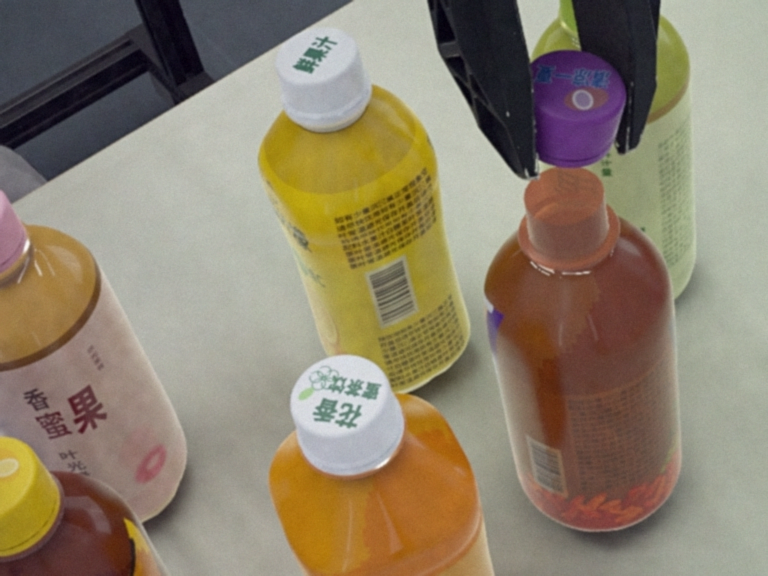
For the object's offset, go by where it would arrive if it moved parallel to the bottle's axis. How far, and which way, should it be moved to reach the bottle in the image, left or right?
1.8 mm left

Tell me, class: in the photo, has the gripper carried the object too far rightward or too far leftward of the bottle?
It has carried it too far rightward.

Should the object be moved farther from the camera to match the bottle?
Yes

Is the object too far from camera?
No

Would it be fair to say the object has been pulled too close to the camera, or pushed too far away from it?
pulled

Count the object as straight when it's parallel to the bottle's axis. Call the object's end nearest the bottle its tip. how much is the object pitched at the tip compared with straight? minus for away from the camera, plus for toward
-3°

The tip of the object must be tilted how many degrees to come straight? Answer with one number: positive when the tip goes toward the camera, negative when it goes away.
+3°

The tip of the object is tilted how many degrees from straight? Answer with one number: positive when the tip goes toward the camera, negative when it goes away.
-3°

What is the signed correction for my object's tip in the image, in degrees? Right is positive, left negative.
15°

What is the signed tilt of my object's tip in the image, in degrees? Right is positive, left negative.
-15°

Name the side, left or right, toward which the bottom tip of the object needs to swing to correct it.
right
